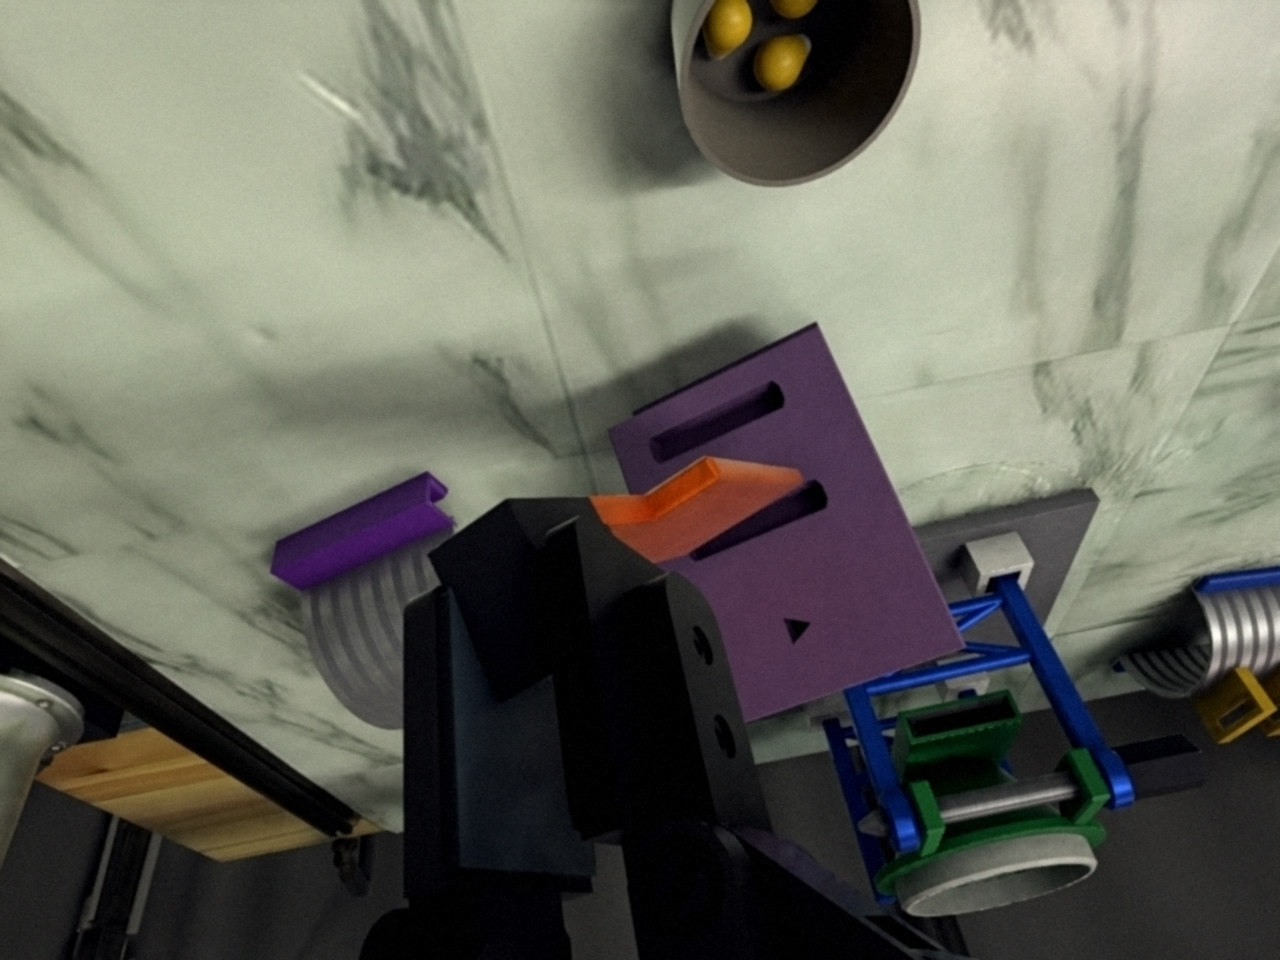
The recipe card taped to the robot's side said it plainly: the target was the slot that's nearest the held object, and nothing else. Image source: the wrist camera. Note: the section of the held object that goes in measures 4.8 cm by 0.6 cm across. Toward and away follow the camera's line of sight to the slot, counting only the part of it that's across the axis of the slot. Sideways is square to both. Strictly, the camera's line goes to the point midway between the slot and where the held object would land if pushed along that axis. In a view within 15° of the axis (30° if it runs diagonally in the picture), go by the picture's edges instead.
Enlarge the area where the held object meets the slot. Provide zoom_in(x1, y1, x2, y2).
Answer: zoom_in(440, 180, 980, 720)
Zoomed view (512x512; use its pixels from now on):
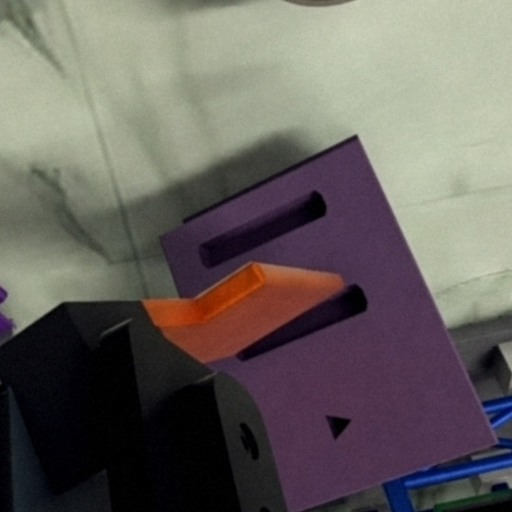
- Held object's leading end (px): (282, 315)
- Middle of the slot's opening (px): (297, 323)
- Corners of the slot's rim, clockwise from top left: (228, 337), (358, 281), (370, 308), (238, 363)
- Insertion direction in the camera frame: [0.38, 0.17, 0.91]
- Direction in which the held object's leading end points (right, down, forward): [0.36, 0.01, 0.93]
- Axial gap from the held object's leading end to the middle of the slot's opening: 20.0 mm
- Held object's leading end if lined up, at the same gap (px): (283, 316)
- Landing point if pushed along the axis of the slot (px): (296, 322)

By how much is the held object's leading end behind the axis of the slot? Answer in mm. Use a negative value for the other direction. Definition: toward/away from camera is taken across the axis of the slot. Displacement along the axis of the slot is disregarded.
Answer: 0.4

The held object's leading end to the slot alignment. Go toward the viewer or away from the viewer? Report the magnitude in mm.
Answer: Toward, 0.4 mm

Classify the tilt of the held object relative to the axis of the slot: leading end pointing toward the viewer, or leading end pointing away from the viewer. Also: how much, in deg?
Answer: Away, 5°

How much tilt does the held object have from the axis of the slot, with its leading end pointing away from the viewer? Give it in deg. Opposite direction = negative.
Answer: 5

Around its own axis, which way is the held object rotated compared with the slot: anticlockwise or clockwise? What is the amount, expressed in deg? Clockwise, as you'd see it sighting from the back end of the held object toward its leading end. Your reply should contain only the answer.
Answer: Anticlockwise, 8°

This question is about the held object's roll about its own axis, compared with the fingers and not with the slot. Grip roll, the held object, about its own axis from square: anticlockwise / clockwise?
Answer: Anticlockwise

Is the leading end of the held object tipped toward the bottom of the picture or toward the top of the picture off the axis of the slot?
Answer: Up
